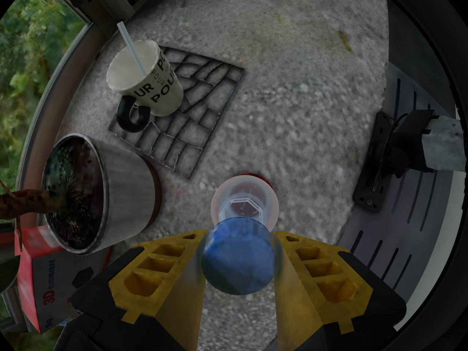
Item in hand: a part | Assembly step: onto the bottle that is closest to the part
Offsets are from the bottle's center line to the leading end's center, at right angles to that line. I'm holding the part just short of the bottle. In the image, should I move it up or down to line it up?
up

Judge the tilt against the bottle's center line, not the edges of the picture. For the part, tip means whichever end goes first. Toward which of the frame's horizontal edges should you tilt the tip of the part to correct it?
Toward the bottom edge

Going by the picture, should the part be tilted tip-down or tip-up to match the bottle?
tip-down

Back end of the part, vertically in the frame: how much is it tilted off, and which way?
10°, down

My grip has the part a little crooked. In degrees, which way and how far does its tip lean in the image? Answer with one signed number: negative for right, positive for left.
3°
